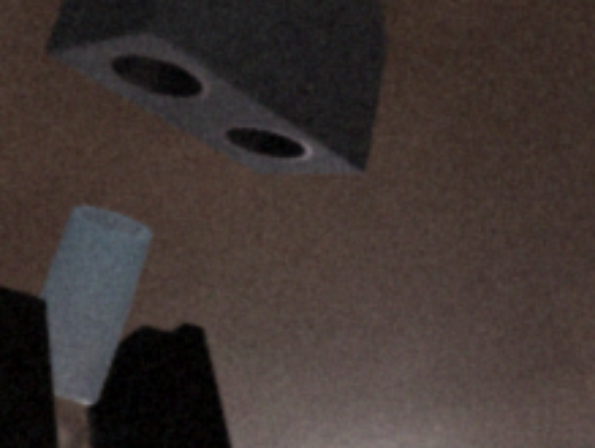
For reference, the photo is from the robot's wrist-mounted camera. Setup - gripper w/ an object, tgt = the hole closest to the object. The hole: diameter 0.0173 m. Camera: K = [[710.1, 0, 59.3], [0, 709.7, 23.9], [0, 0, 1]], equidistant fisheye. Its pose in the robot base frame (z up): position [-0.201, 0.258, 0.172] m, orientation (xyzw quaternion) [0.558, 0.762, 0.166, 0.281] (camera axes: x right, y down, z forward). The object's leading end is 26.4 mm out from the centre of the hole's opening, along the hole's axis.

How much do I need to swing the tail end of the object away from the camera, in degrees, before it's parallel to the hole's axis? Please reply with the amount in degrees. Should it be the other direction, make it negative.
6

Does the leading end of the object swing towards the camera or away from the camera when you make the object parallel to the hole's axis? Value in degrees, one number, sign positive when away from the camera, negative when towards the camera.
-6

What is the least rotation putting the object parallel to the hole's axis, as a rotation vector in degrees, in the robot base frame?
[-1, 6, 0]

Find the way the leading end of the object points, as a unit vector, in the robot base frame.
[-0.41, 0.02, -0.91]

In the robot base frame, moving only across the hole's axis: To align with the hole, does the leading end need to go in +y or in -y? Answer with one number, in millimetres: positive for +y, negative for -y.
-1.0

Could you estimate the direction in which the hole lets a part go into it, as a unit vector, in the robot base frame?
[-0.50, 0.00, -0.86]

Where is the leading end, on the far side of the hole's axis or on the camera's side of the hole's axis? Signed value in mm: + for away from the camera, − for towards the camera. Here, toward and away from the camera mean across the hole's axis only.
8.5

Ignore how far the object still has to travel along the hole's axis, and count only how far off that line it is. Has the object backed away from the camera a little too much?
Yes
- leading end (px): (111, 222)
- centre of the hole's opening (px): (156, 77)
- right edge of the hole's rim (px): (202, 91)
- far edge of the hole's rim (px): (151, 92)
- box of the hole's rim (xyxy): [110, 55, 202, 97]
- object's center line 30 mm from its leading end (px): (57, 378)
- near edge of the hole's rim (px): (161, 60)
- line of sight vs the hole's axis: 70 degrees
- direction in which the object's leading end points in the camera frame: [0.33, -0.82, 0.46]
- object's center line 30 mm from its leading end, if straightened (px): (58, 378)
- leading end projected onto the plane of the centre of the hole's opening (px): (152, 92)
